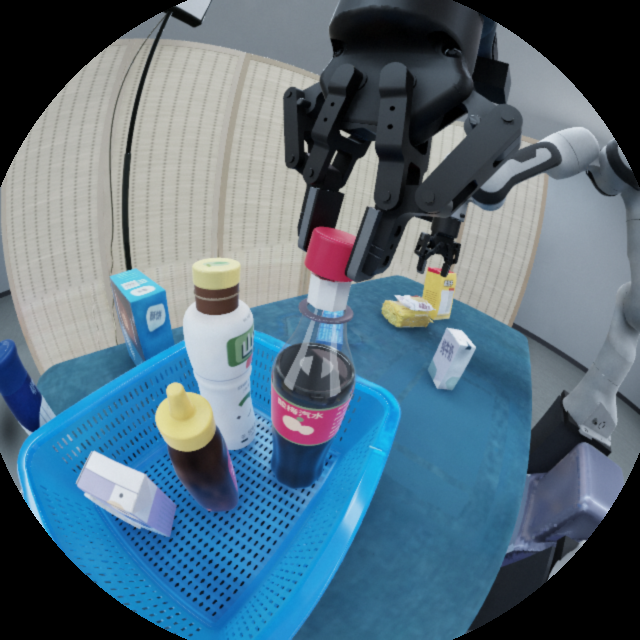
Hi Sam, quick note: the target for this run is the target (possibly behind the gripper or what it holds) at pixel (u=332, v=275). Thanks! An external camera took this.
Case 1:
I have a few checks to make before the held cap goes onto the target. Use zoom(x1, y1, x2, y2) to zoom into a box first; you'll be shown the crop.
zoom(290, 210, 390, 310)
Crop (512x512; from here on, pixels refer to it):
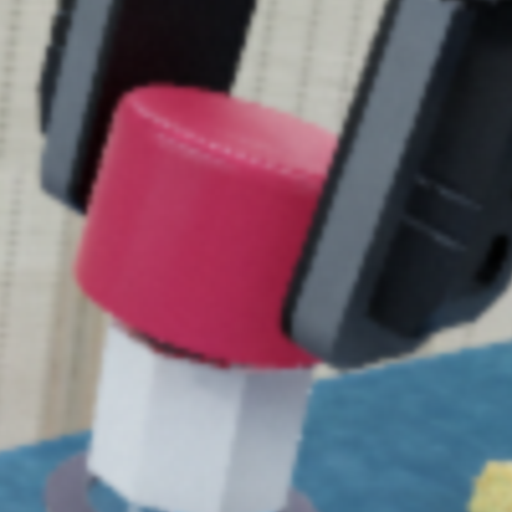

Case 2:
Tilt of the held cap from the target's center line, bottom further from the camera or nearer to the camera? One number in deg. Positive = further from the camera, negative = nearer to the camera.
5

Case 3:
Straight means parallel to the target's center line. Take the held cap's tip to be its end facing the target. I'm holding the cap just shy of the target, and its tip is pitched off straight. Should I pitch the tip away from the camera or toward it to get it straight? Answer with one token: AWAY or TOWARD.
TOWARD

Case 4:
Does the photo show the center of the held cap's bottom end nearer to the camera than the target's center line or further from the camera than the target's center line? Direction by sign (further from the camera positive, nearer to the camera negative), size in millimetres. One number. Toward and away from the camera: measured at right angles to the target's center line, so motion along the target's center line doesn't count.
-3.0

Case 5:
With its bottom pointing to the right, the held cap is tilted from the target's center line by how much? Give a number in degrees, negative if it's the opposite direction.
-8

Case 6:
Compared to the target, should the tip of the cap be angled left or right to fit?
Right.

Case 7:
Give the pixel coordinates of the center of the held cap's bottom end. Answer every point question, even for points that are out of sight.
[205, 300]

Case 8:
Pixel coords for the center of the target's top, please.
[217, 334]

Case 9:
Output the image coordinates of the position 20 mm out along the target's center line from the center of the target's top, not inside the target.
[248, 162]

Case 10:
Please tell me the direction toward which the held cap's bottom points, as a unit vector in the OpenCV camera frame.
[-0.27, 0.79, 0.54]

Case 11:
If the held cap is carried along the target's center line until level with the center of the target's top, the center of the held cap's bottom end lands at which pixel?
[199, 338]

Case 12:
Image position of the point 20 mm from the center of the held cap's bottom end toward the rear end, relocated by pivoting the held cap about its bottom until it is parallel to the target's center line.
[237, 122]

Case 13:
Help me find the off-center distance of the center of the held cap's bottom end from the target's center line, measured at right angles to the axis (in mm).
3.5 mm
